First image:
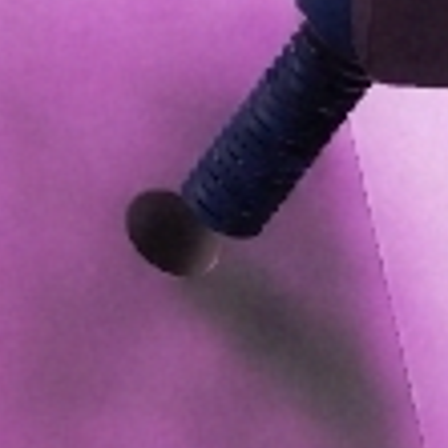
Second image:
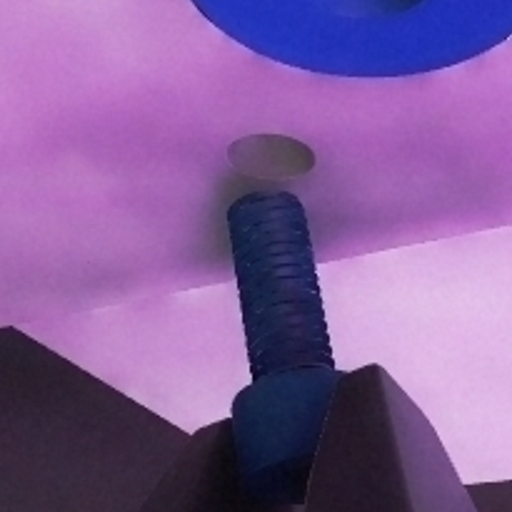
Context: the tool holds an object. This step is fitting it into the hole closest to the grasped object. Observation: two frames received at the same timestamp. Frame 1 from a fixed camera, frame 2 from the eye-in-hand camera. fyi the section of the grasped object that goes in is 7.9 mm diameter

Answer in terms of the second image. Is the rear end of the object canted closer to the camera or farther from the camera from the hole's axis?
Closer

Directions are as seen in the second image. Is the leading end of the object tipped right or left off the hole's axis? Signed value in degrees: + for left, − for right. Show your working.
Leading end at (265, 210)
20 mm back along its center line: (297, 396)
If it were straight, that would be at (248, 401)
The difference has a component of 48.5 px right
At about 10.98 px/mm, that's 48.5 / 10.98 = 4.4 mm
Its rear end leans asin(4.4 / 20) = 13° that way, so its leading end points left
Final answer: 13

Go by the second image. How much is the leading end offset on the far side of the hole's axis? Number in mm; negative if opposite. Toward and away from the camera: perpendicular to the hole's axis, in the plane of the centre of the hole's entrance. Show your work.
The second image: leading end at (265, 210), hole at (270, 158)
The first image: leading end at (220, 208), hole at (174, 232)
Let g be the gap along the axis, d the offset away from the second image's camera, and s the offset to the right in the second image
s ≈ -0.1 mm
In the second image it looks 5.3 mm out along the axis: 0.85 g + 0.52 d = 5.3
In the first image it looks 1.7 mm across the axis (right is positive): 1.0 d - 0.04 s = 1.7
Solving: g = 5.2 mm, d = 1.7 mm
Final answer: 1.7
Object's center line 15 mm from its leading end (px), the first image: (321, 74)
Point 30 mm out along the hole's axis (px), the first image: (368, 4)
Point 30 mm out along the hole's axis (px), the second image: (244, 446)
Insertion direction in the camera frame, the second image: [0.11, -0.81, 0.58]
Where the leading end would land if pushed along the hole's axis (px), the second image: (269, 167)
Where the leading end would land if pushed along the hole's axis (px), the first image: (189, 244)
